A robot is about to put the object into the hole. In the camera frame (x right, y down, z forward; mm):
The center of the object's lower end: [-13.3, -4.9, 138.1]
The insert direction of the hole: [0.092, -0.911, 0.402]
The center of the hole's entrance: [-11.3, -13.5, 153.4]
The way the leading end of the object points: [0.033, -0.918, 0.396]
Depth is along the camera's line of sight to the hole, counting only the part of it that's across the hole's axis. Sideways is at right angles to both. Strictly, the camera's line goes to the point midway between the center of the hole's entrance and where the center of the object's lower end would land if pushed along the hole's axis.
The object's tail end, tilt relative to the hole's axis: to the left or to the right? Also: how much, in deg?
right, 3°
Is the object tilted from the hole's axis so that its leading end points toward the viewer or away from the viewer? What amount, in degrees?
0°
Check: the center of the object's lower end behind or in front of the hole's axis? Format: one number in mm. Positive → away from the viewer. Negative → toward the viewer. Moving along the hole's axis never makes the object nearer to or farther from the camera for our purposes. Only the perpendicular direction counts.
-10.3
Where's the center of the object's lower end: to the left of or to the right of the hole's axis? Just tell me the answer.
left
